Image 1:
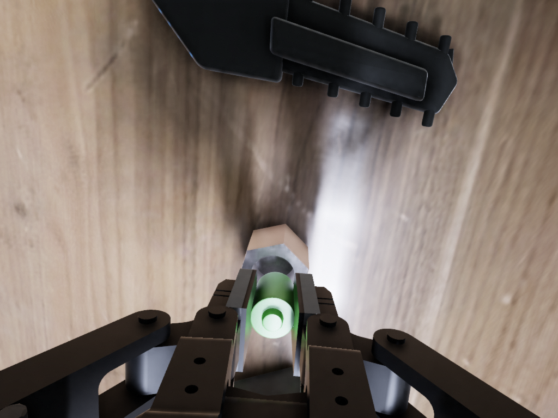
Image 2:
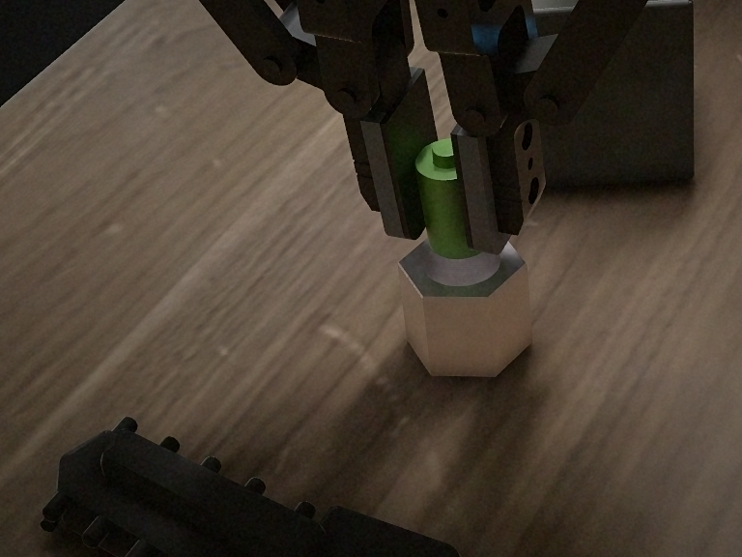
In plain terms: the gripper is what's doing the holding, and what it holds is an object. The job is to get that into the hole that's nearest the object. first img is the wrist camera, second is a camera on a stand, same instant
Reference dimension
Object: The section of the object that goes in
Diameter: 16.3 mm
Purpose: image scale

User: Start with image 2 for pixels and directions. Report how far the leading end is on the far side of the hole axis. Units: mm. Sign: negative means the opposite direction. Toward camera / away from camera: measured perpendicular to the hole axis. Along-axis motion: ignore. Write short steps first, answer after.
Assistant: Image 2: leading end at (461, 238), hole at (461, 262)
Image 1: leading end at (275, 289), hole at (272, 275)
Let g be the gap along the axis, d the offset away from image 2's camera, and s the offset to the right in image 2
s ≈ 0.4 mm
In image 2 it looks 5.8 mm out along the axis: 0.8 g + 0.6 d = 5.8
In image 1 it looks 1.9 mm across the axis (right is positive): 0.51 d - 0.86 s = 1.9
Solving: g = 4.0 mm, d = 4.4 mm
Answer: 4.4
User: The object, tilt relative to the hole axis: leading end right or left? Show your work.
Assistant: Leading end at (461, 238)
20 mm back along its center line: (451, 174)
If it were straight, that would be at (454, 170)
The difference has a component of 3.8 px left
At about 4.21 px/mm, that's 3.8 / 4.21 = 0.9 mm
Its back end leans asin(0.9 / 20) = 3° that way, so its leading end points right
Answer: right
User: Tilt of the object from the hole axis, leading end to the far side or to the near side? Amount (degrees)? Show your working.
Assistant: Leading end at (461, 238)
20 mm back along its center line: (451, 174)
If it were straight, that would be at (454, 170)
The difference has a component of 2.7 px to the near side
At about 2.36 px/mm, that's 2.7 / 2.36 = 1.1 mm
Its back end leans asin(1.1 / 20) = 3° that way, so its leading end points to the far side
Answer: 3° to the far side
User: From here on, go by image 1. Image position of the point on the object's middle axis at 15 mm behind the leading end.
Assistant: (273, 306)
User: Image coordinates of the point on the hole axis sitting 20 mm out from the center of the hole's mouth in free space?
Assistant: (269, 299)
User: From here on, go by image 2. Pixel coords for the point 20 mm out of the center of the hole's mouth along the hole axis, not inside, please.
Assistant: (455, 195)
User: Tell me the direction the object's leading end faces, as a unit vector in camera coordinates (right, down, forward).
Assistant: [0.15, 0.75, 0.64]
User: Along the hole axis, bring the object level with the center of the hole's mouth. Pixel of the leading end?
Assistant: (462, 251)
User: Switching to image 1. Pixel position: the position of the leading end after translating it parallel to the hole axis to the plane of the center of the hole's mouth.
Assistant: (275, 285)
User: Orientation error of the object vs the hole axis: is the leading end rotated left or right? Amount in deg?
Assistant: 1° left
